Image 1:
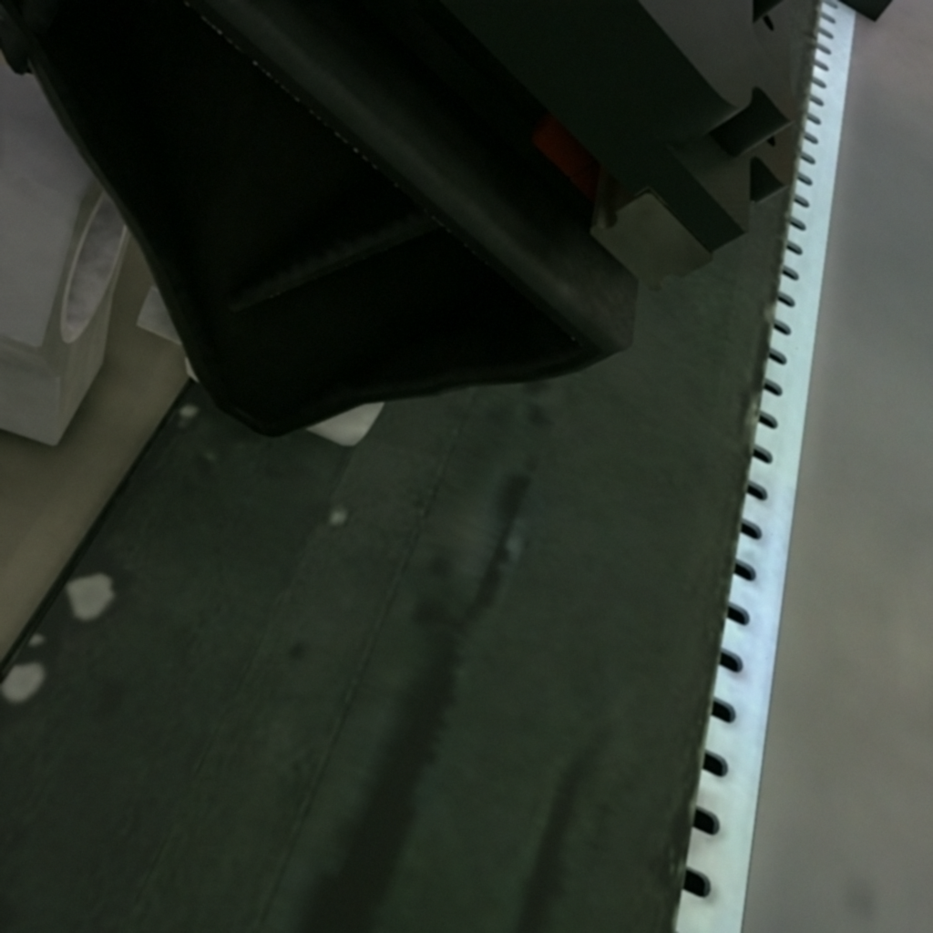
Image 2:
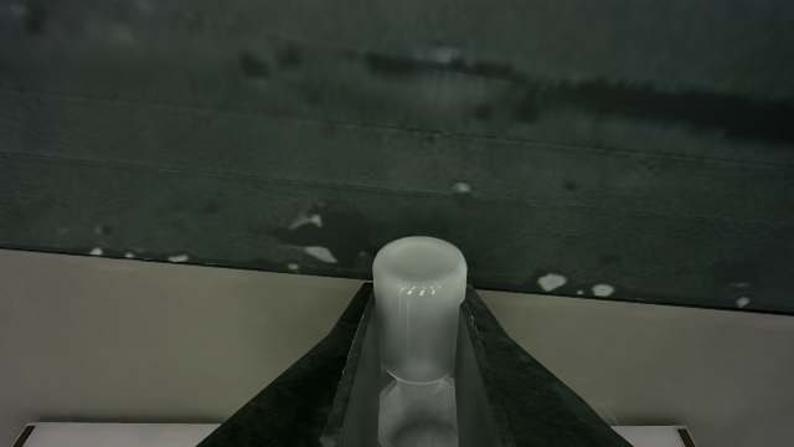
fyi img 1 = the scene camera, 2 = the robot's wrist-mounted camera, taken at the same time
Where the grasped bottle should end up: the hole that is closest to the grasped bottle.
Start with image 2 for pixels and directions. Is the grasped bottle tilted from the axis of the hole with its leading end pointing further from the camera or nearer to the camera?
nearer

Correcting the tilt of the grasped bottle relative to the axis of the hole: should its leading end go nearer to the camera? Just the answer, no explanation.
no

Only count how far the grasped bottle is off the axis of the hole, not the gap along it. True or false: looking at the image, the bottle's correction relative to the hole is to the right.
True

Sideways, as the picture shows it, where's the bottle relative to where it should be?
Too far left

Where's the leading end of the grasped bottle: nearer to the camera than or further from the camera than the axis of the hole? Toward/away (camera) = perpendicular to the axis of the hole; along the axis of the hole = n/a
further

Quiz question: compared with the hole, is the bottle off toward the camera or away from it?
Away from it
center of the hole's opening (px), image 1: [98, 256]
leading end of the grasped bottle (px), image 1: [152, 291]
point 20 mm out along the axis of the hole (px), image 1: [225, 304]
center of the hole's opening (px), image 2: [425, 415]
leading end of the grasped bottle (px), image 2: [419, 380]
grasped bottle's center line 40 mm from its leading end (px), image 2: [420, 257]
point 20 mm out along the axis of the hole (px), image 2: [425, 371]
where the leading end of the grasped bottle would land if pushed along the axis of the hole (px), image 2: [419, 398]
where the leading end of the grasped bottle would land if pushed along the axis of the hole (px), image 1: [100, 271]
